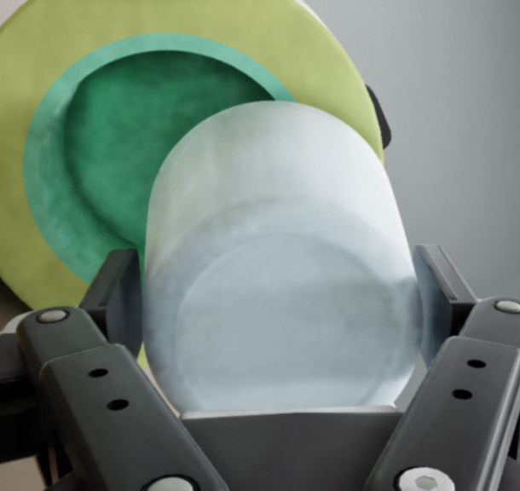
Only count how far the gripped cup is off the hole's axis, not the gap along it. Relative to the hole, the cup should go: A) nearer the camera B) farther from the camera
A
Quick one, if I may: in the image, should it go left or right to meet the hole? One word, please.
left
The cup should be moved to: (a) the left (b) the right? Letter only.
a
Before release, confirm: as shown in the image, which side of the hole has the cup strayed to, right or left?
Right
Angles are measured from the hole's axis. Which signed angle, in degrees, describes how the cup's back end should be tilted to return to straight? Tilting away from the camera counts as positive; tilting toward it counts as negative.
+7°
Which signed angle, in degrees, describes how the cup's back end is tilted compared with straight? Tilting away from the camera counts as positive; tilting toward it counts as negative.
-7°
